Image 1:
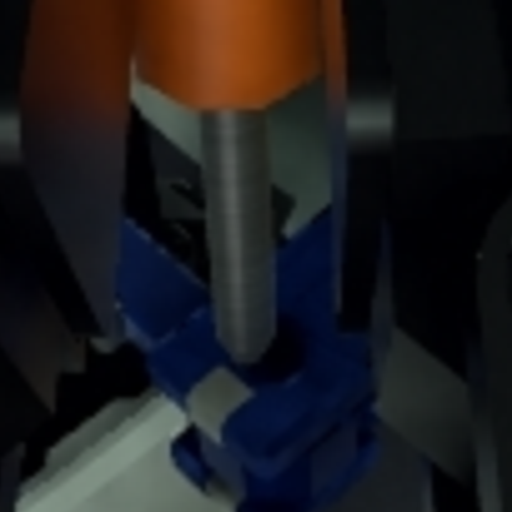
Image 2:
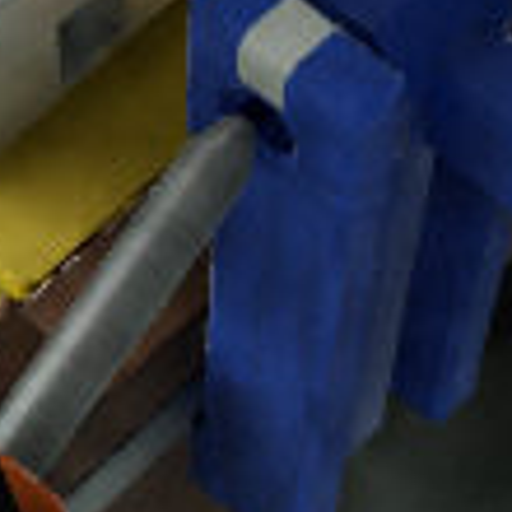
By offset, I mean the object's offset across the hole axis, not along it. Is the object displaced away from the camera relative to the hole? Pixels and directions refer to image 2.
No

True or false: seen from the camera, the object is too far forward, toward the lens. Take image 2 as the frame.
True

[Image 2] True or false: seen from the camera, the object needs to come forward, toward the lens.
False

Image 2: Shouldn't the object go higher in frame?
No

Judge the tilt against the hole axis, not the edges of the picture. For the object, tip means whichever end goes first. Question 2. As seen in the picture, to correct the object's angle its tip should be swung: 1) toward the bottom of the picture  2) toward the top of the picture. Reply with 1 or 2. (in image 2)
1

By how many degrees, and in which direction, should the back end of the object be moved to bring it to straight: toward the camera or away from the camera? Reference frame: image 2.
5°, toward the camera
